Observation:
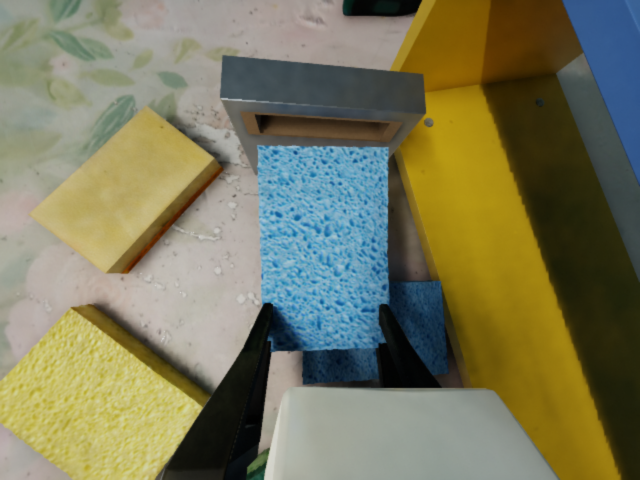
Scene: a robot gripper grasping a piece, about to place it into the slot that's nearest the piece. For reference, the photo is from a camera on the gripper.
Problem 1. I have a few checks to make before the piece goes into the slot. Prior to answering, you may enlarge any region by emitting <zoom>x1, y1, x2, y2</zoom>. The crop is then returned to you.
<zoom>140, 80, 500, 440</zoom>
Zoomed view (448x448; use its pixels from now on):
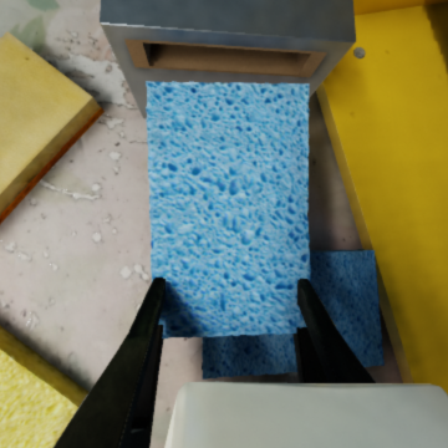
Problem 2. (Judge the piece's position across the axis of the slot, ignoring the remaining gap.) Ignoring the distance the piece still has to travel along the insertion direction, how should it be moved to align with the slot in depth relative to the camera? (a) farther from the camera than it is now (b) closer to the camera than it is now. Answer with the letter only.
b
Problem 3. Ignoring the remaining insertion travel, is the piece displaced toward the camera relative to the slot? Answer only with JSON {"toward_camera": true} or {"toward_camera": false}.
{"toward_camera": false}
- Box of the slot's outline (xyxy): [142, 42, 311, 74]
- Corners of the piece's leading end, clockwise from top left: (145, 80), (309, 80), (298, 93), (153, 93)
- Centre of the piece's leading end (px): (227, 87)
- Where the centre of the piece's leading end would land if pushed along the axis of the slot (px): (227, 65)
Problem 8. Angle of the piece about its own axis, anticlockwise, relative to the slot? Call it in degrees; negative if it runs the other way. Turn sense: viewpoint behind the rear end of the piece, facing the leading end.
4
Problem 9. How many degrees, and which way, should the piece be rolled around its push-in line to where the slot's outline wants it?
4° clockwise.
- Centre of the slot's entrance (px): (227, 60)
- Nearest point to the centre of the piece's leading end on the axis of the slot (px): (227, 83)
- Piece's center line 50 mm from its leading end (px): (229, 189)
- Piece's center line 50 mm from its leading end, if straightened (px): (228, 187)
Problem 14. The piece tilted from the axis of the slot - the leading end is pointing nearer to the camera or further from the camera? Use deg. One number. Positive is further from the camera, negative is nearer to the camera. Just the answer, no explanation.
-9
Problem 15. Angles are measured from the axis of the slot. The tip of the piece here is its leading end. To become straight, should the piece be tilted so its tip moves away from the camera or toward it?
It should be tilted so its tip moves away from the camera.
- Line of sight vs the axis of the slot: 55°
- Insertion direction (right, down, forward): [-0.01, -0.99, 0.13]
